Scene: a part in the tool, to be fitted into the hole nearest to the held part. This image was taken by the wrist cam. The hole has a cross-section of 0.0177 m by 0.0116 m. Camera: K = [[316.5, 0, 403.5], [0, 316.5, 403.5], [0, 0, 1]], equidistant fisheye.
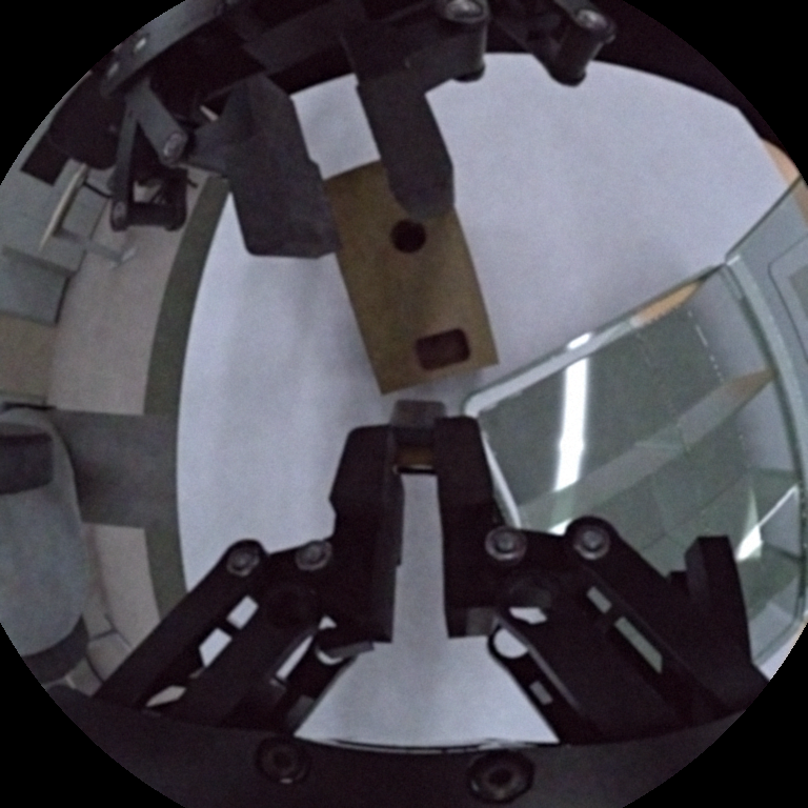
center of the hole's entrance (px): (442, 349)
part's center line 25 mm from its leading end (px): (416, 468)
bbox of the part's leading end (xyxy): [392, 398, 448, 428]
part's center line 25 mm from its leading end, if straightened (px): (415, 466)
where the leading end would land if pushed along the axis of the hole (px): (422, 379)
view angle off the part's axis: 22°
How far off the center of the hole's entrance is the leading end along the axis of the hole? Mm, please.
Hard to tell from nearly end-on: about 24 to 36 mm. A side view would settle it.
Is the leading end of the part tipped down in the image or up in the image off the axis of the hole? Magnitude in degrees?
up, 1°
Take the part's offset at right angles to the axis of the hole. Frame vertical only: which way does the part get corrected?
Toward the top
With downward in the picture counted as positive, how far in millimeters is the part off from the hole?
+10 mm
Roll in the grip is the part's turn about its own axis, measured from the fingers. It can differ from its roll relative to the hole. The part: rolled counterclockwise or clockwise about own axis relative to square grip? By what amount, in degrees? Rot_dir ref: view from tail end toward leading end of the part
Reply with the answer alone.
clockwise, 10°
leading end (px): (419, 413)
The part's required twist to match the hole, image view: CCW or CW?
CCW
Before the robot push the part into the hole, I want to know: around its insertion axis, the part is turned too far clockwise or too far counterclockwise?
Too far clockwise
